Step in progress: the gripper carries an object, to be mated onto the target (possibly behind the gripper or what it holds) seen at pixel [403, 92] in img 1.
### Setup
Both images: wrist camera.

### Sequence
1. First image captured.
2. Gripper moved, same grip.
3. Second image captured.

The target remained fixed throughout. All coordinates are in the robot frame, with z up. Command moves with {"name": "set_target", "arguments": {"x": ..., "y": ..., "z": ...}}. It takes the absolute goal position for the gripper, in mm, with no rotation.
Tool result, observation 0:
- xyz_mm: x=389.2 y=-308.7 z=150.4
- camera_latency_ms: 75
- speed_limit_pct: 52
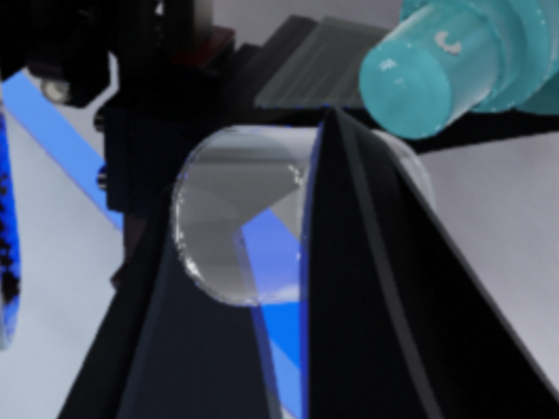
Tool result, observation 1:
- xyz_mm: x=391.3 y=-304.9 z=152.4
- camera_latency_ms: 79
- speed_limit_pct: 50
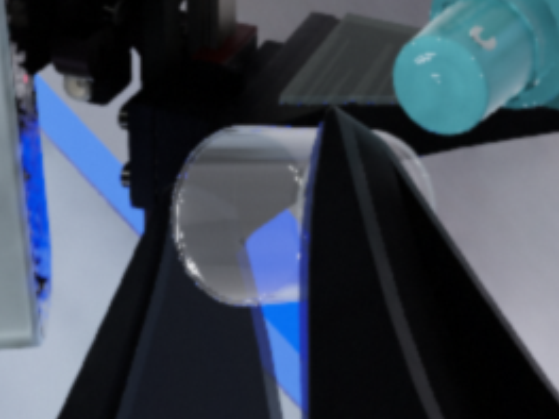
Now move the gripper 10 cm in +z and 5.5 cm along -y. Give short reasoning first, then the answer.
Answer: Now at x=391.3 y=-304.9 z=152.4
Move by x=0.0 y=-55.0 z=100.0
x: 391.3 + 0.0 = 391.3
y: -304.9 - 55.0 = -359.9
z: 152.4 + 100.0 = 252.4
=> {"name": "set_target", "arguments": {"x": 391.3, "y": -359.9, "z": 252.4}}
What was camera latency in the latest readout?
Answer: 79 ms
